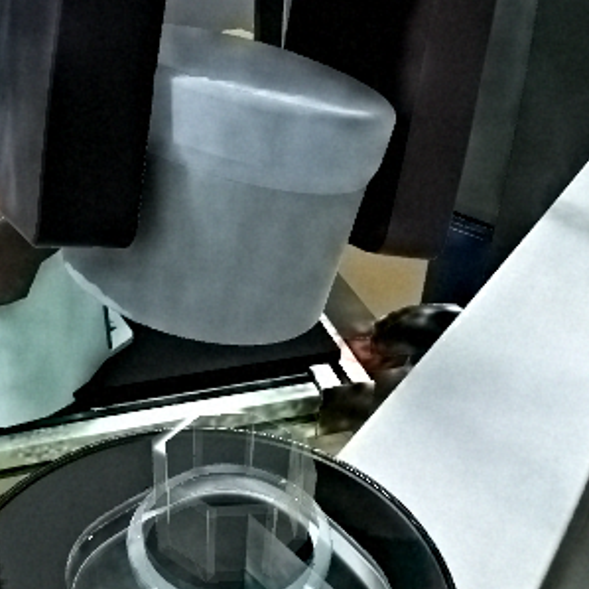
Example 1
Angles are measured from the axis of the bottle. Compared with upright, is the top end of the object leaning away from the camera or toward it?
away

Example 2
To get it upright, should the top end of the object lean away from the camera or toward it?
toward

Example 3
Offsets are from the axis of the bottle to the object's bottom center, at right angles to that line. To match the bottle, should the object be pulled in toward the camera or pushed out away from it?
Pushed out

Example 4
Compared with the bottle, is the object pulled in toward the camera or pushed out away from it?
Pulled in

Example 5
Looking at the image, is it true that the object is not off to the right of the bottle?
Yes

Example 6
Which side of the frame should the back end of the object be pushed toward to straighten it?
Left

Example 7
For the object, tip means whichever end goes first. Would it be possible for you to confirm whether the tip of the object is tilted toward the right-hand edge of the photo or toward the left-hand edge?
It is tilted toward the left-hand edge.

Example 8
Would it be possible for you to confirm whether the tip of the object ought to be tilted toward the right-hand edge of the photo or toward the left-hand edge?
It ought to be tilted toward the right-hand edge.
